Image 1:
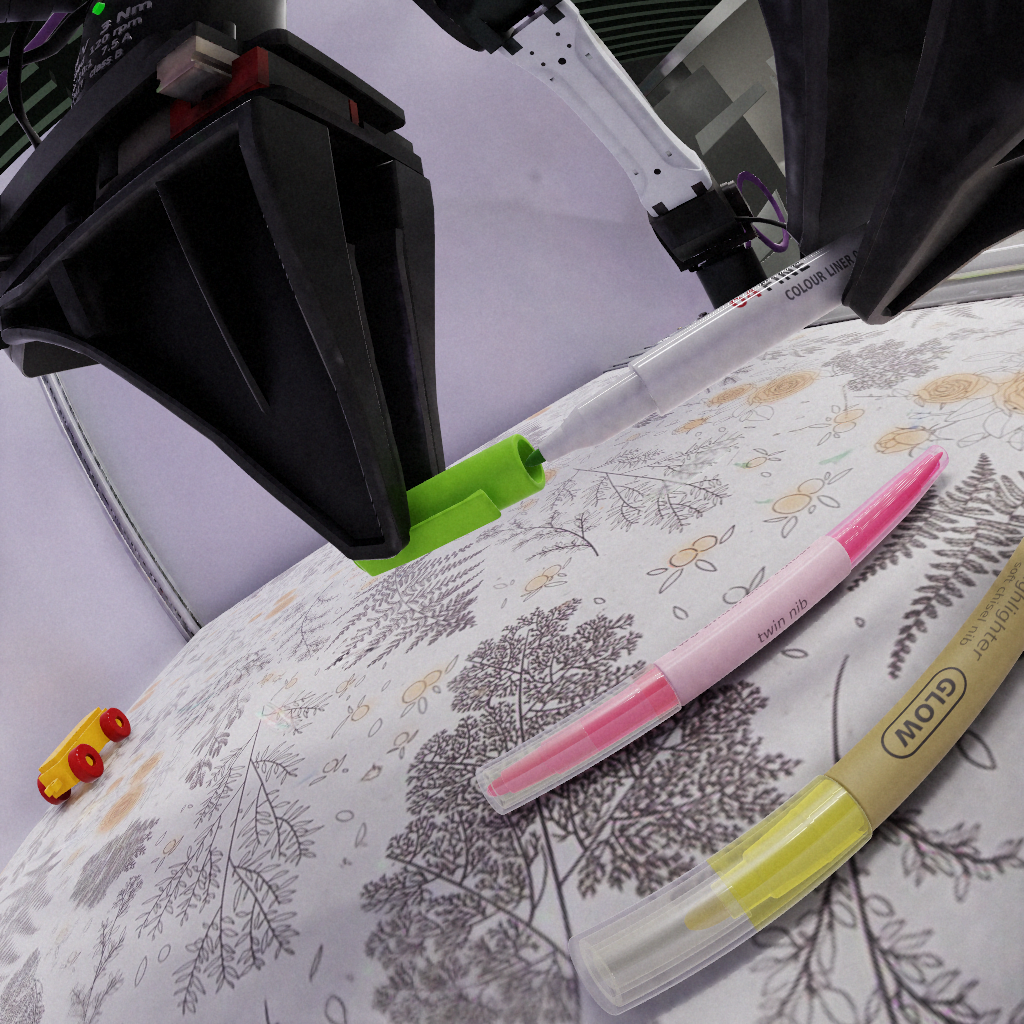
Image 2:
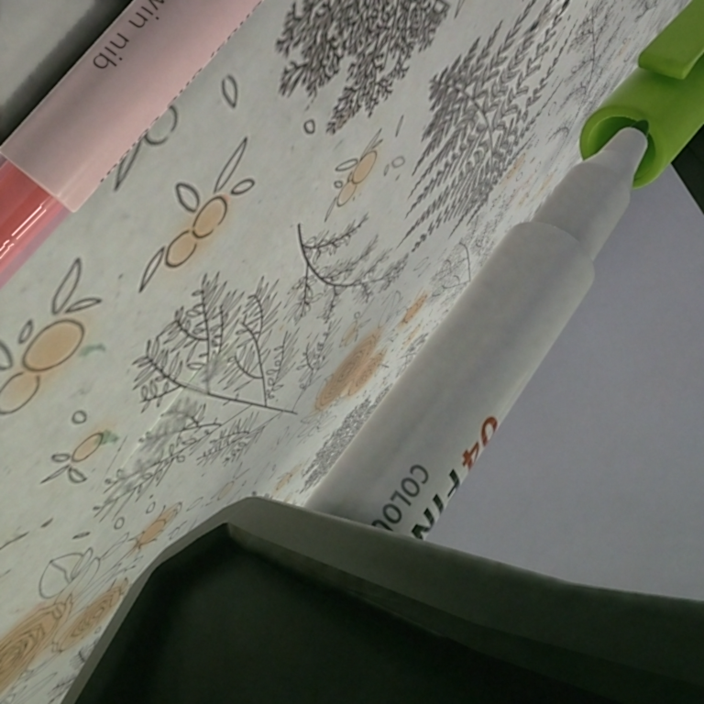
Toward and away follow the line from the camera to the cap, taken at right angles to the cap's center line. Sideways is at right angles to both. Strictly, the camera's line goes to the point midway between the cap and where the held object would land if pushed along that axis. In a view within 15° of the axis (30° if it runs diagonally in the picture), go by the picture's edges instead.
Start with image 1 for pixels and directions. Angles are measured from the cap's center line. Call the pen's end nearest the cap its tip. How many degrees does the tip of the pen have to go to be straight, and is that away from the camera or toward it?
9°, away from the camera
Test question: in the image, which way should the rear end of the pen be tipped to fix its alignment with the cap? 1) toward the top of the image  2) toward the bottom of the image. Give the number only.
2
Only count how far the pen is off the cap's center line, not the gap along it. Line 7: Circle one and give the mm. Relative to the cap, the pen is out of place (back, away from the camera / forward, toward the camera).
Forward, toward the camera, 5.3 mm
